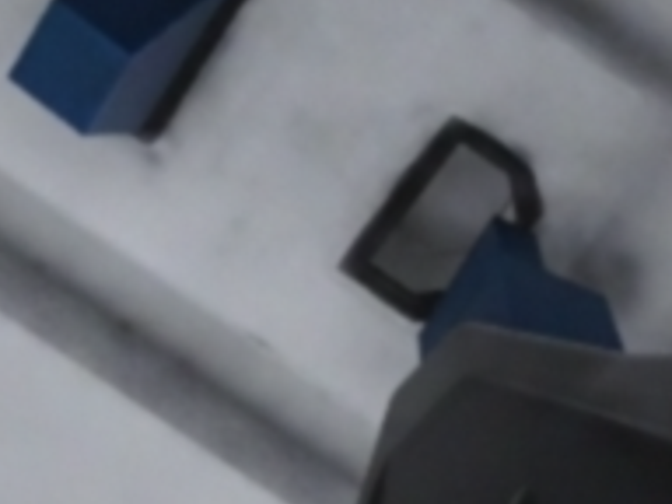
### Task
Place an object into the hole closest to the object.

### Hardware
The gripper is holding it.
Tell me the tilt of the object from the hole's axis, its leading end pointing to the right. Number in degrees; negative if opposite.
-13

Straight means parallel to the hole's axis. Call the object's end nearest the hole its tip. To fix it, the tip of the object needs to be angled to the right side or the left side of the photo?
It needs to be angled to the right side.

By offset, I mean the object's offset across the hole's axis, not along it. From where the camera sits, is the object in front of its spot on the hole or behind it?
behind

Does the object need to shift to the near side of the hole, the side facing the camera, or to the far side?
near

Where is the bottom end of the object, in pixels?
(487, 290)

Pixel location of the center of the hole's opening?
(449, 229)

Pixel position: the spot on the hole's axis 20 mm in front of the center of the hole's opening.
(416, 328)

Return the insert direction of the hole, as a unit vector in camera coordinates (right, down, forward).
[0.15, -0.30, 0.94]

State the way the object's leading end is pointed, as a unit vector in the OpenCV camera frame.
[-0.07, -0.36, 0.93]

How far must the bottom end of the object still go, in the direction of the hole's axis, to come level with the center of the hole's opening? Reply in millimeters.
2 mm

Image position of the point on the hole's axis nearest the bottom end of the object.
(447, 236)

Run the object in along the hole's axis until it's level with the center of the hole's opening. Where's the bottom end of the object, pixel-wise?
(488, 282)

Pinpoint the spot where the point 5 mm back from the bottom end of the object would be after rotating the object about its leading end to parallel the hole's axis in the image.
(481, 314)
